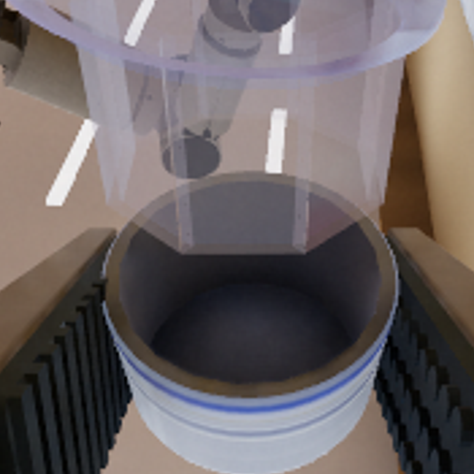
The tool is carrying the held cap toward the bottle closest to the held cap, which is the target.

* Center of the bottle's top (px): [247, 175]
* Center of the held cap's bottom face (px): [249, 273]
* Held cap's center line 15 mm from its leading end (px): [251, 348]
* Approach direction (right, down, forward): [-0.01, -0.65, -0.76]
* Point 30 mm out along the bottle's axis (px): [250, 381]
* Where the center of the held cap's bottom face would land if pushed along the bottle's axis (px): [247, 176]
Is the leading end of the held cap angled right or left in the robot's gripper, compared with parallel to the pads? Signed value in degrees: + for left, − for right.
0
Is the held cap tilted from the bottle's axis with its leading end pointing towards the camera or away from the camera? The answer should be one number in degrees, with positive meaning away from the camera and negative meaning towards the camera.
-12
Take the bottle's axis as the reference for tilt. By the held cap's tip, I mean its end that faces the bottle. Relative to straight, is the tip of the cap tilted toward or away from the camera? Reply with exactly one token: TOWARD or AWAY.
TOWARD
